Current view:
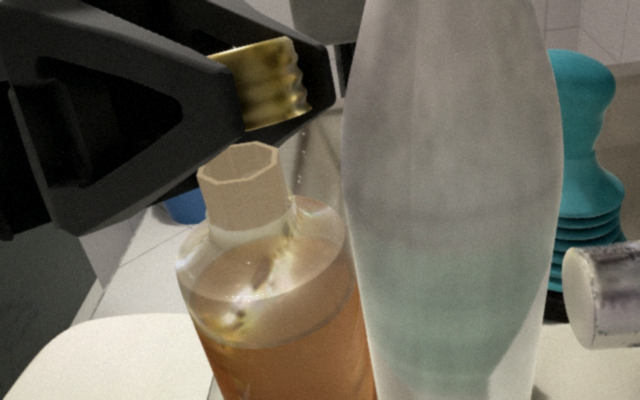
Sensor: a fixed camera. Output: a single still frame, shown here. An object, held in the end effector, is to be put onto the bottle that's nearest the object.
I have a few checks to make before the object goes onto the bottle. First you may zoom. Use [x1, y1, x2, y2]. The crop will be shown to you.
[110, 0, 360, 250]
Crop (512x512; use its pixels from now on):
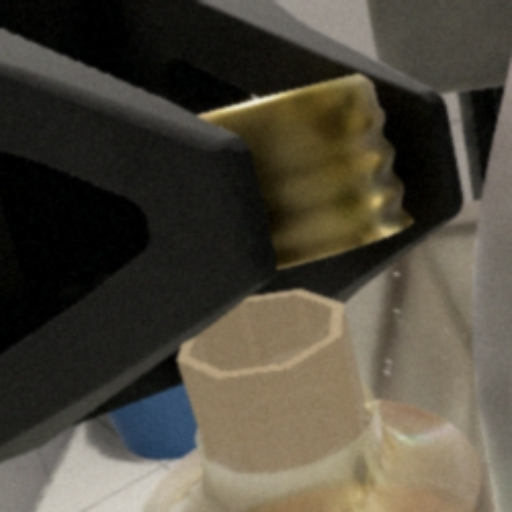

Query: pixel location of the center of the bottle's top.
(262, 331)

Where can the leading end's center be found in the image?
(307, 248)

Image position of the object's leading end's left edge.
(201, 276)

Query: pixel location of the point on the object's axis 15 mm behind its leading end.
(273, 123)

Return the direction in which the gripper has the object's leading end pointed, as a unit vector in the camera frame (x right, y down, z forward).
[0.24, 0.93, 0.26]

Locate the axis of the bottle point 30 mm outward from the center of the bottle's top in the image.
(196, 86)

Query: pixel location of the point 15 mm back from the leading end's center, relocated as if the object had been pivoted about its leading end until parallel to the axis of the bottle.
(279, 128)

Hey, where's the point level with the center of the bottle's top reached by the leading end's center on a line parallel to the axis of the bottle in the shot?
(319, 298)

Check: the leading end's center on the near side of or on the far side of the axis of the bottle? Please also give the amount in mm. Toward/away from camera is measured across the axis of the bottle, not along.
far side, 4.9 mm

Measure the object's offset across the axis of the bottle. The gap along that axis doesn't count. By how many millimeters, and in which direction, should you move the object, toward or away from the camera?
4.9 mm toward the camera

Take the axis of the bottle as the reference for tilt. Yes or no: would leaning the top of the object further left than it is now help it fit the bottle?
no

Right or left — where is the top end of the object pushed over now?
It is pushed over to the left.

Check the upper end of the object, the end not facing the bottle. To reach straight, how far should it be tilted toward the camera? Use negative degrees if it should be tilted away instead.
18°

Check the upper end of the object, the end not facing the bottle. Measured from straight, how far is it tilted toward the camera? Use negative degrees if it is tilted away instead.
-18°

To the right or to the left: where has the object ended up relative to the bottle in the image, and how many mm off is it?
To the right, 7.6 mm
